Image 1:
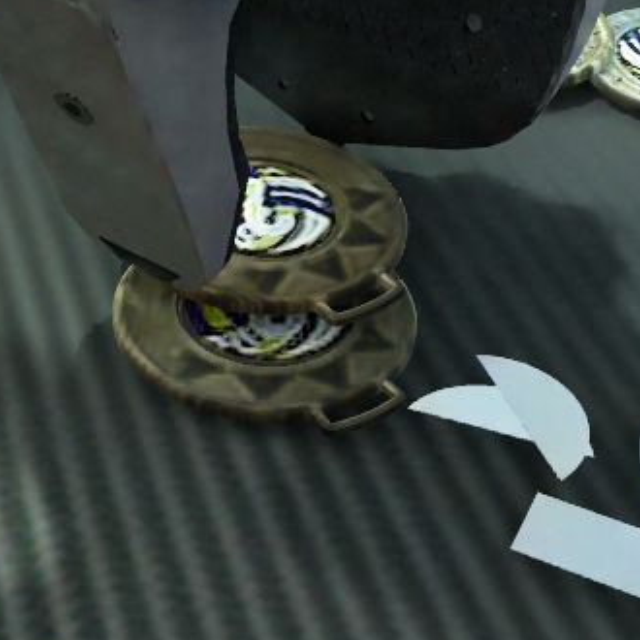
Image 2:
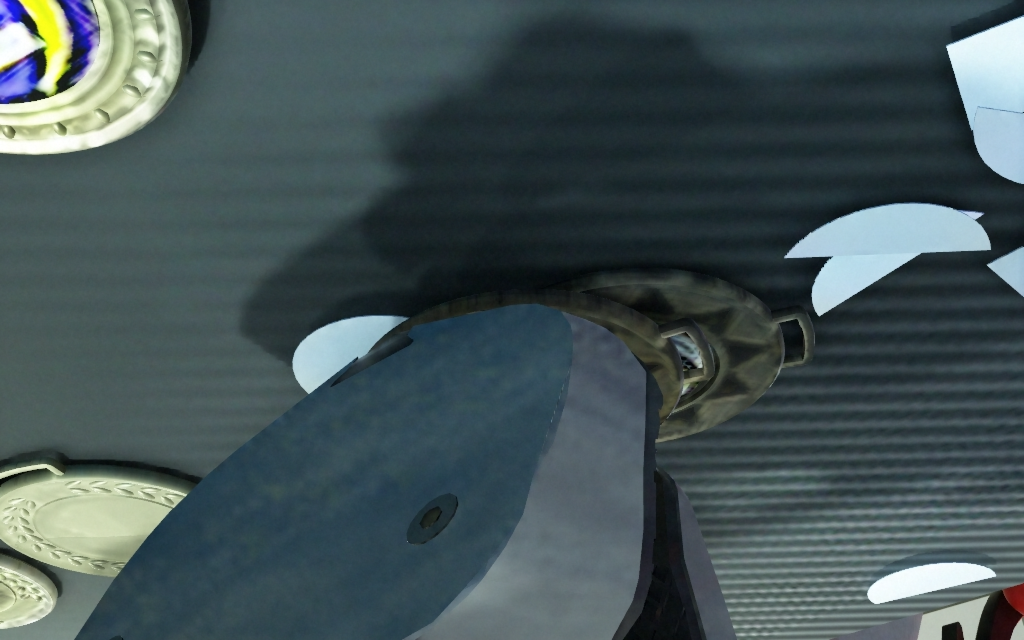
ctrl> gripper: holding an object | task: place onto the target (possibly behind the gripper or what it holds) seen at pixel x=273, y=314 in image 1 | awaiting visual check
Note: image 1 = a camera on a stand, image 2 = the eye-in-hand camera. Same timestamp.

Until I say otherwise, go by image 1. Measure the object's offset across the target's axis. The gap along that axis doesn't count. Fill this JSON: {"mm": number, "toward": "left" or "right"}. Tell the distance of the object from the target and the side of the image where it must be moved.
{"mm": 1.4, "toward": "right"}

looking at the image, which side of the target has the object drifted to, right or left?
left

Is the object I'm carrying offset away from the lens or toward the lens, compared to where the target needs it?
It's offset away from the lens.

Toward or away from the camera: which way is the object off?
Away from the camera

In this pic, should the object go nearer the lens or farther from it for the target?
Nearer

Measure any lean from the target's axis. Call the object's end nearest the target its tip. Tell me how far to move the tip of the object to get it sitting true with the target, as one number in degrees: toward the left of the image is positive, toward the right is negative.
-2°
